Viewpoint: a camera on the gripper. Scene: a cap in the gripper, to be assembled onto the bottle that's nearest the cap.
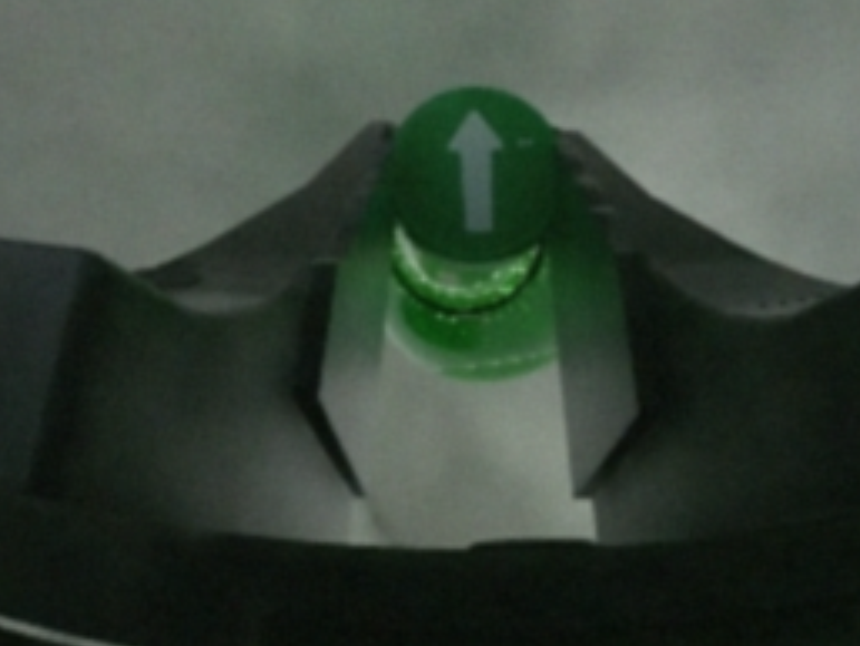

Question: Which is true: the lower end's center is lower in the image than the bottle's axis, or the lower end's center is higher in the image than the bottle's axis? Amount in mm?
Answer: 6.8 mm higher

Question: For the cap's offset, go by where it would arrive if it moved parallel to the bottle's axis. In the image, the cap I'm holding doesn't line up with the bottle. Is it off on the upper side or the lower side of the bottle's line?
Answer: upper

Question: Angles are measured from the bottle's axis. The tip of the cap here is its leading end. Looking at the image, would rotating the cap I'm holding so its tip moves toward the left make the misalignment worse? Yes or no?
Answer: Yes

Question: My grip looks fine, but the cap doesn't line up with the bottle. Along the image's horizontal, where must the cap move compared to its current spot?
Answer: To the left of it.

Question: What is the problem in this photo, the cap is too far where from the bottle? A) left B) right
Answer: B

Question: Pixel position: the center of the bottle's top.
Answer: [458, 226]

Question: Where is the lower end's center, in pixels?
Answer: [474, 186]

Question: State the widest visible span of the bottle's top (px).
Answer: 141

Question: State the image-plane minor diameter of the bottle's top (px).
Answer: 136

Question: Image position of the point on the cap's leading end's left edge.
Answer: [388, 184]

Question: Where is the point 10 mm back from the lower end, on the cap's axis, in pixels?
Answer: [476, 174]

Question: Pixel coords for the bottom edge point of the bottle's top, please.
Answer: [458, 297]

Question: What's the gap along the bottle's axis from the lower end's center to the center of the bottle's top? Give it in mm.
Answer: Can't tell exactly when looking along the axis: roughly 0 to 10 mm. A side view would settle it.

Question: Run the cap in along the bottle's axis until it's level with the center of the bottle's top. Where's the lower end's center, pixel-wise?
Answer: [475, 188]
